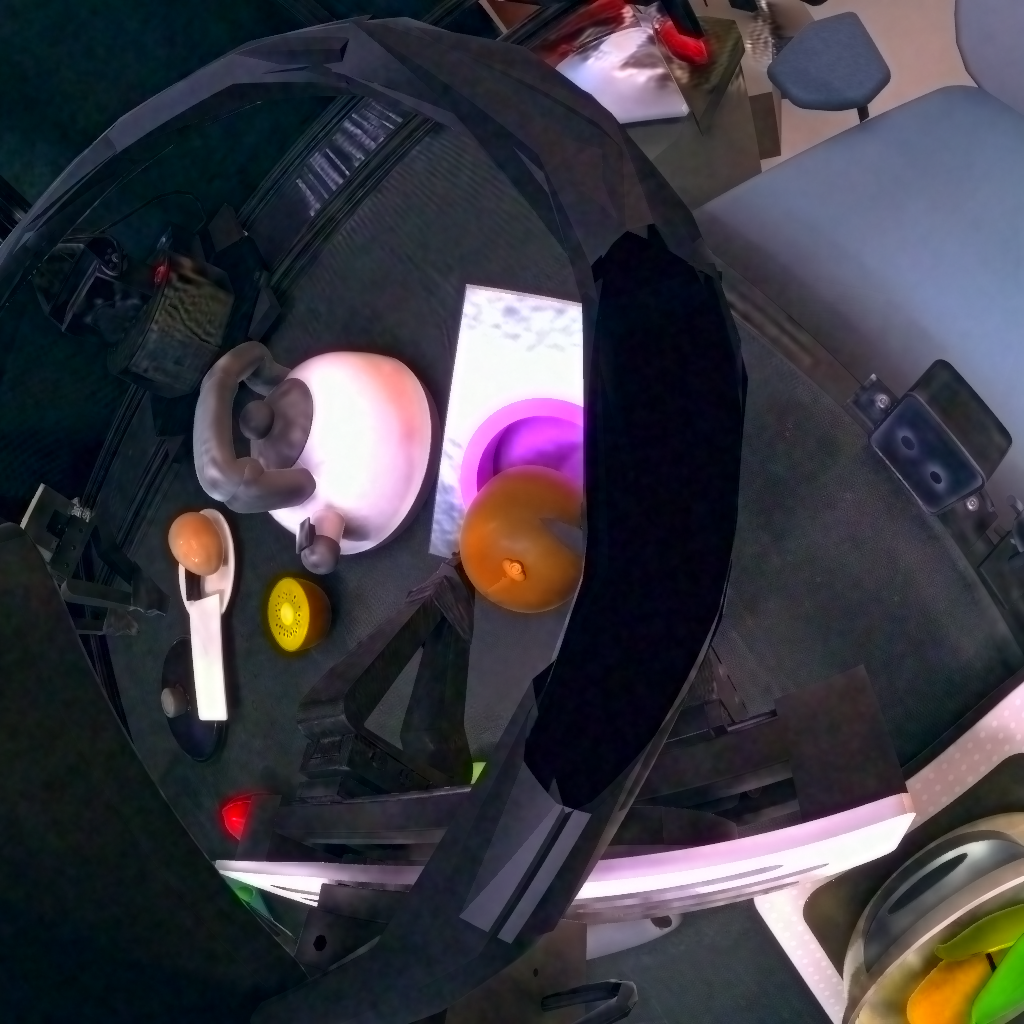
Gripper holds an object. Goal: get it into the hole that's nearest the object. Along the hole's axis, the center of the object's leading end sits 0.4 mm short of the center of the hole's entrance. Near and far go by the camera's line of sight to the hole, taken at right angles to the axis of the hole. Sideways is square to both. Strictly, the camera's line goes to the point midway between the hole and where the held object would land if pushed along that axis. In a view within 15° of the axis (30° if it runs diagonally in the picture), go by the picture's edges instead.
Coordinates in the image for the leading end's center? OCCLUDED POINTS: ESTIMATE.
x=537, y=528
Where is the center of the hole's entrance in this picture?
x=547, y=488
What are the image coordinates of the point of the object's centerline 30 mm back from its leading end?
x=516, y=566
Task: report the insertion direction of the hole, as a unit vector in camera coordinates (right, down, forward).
[0.25, -0.34, 0.91]
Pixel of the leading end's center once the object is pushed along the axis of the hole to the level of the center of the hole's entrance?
x=537, y=528
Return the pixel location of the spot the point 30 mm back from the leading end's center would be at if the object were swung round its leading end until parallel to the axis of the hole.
x=516, y=566
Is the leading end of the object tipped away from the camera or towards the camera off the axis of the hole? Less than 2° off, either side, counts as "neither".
neither
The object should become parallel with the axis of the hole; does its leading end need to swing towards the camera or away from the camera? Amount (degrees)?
away, 0.2°
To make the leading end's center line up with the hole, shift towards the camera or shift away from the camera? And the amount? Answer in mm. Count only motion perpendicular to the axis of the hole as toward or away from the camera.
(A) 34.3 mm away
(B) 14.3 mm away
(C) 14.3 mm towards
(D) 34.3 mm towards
C
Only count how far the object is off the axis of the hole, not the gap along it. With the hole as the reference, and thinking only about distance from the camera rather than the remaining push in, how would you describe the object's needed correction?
Closer to the camera
